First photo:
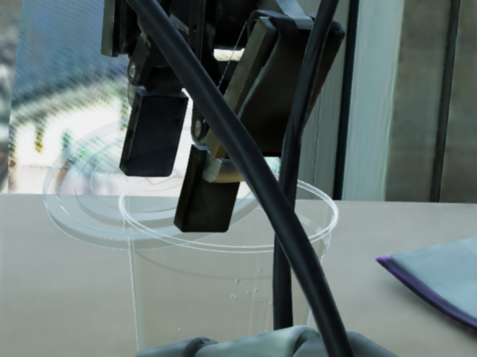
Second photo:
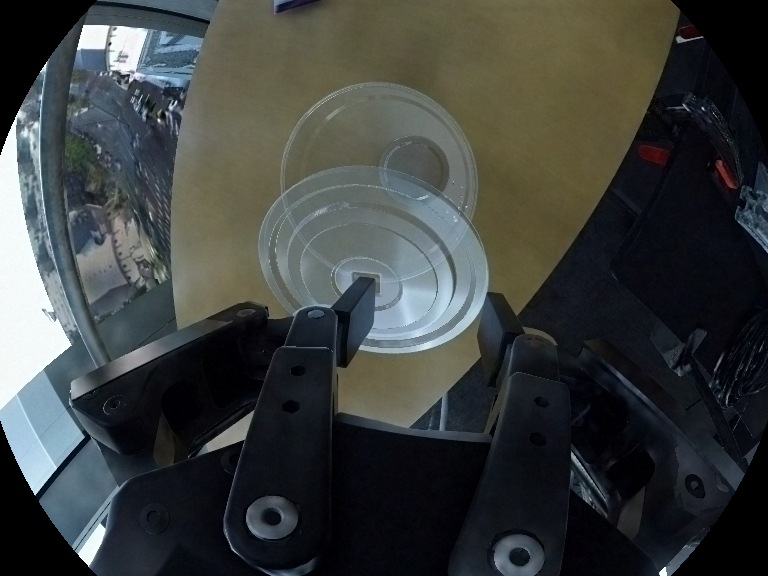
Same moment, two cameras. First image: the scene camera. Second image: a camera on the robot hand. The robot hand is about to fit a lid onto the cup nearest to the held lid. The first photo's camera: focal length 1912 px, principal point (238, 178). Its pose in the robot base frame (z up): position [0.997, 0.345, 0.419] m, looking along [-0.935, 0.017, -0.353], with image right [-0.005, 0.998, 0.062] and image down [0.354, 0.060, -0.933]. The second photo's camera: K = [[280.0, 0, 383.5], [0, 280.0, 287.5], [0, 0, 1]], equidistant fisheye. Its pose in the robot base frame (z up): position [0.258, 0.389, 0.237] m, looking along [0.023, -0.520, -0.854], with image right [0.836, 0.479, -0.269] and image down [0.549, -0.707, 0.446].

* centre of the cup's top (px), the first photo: (228, 204)
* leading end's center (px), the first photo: (161, 180)
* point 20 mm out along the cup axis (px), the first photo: (231, 161)
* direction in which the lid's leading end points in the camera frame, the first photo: [0.14, 0.83, 0.54]
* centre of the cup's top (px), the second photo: (368, 186)
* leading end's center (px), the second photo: (368, 278)
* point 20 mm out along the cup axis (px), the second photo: (351, 192)
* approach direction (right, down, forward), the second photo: [0.27, -0.45, 0.85]
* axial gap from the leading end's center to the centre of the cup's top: 18.0 mm
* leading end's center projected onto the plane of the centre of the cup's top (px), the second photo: (380, 262)
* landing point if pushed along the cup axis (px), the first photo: (159, 220)

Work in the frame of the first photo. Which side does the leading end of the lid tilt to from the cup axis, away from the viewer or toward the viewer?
away

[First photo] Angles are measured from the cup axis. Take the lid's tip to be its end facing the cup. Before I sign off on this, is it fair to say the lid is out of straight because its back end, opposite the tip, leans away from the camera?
No

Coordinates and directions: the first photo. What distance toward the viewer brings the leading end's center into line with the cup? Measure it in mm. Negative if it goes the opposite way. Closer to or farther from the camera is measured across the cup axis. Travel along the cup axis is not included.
-22.7

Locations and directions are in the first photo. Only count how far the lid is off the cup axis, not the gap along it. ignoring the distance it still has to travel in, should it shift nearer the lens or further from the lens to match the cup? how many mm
further from the lens, 22.7 mm

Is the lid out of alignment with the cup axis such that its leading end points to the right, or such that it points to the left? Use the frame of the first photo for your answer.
right

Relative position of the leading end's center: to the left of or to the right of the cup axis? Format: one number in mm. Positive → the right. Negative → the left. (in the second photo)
+5.5

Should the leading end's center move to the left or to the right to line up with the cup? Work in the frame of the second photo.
left

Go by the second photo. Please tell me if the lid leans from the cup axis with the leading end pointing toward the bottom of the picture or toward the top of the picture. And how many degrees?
16° up
